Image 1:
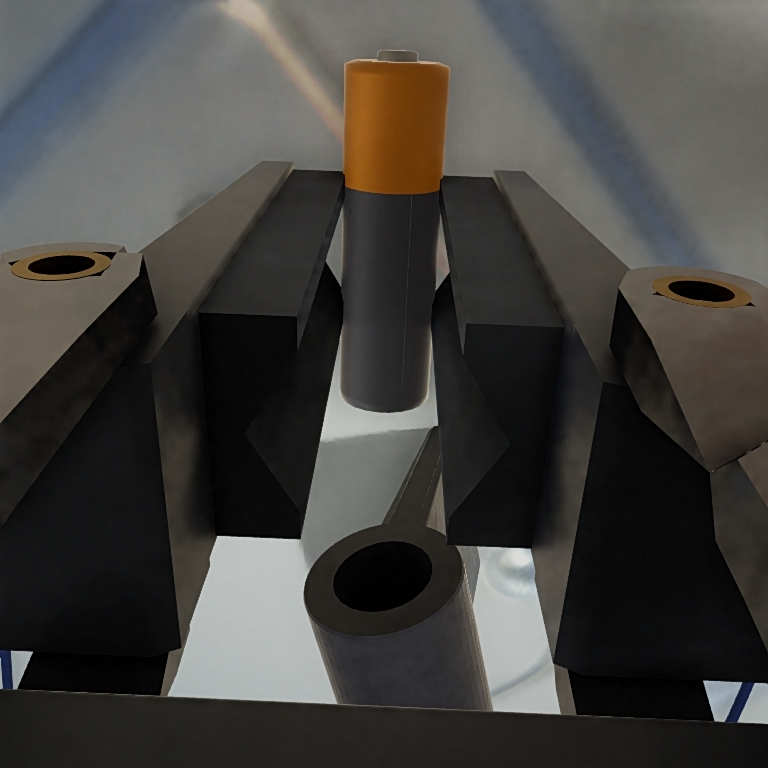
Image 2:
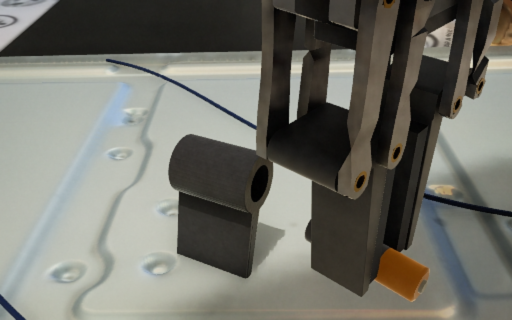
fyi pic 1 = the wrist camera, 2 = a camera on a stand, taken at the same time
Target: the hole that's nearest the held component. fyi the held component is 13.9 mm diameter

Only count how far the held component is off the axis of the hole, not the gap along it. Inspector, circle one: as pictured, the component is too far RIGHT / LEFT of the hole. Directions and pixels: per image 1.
Right
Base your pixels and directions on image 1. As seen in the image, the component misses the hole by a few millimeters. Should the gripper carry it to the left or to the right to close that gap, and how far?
To the left, 7.0 mm
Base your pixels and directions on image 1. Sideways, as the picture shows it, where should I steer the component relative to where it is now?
Further left
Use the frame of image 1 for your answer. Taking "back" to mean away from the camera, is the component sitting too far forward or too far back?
too far back
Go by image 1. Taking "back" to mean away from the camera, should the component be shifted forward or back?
forward
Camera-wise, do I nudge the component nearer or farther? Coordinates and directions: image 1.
nearer
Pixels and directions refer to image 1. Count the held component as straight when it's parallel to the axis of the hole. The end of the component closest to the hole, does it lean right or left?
It leans left.
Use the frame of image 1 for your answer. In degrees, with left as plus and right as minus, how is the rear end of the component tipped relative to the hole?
-14°
